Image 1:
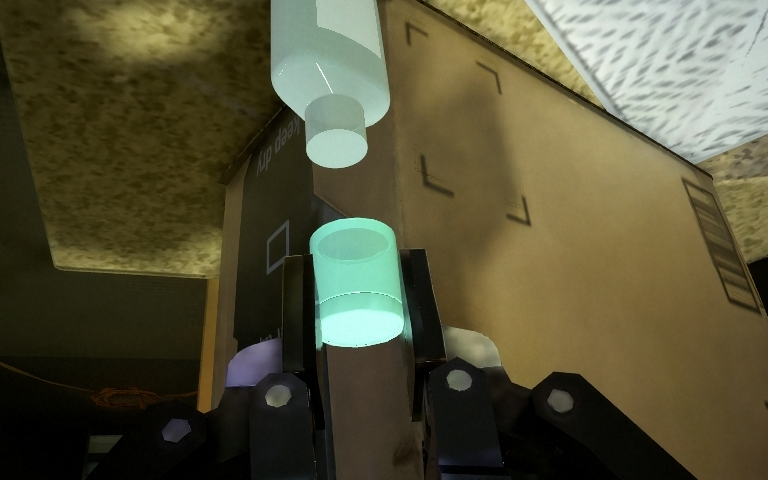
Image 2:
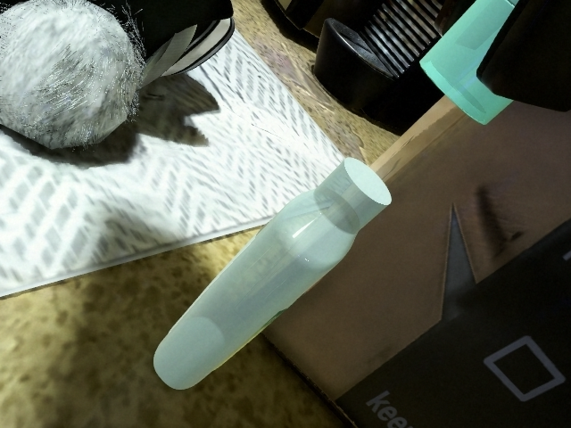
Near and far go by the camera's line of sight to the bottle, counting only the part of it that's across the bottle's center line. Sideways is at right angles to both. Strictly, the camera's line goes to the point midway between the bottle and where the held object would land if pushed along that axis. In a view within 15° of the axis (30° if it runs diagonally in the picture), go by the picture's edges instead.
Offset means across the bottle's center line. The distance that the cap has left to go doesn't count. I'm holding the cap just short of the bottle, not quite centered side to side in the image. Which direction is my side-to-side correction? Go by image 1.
Leftward.

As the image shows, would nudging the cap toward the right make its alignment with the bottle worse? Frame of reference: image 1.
Yes
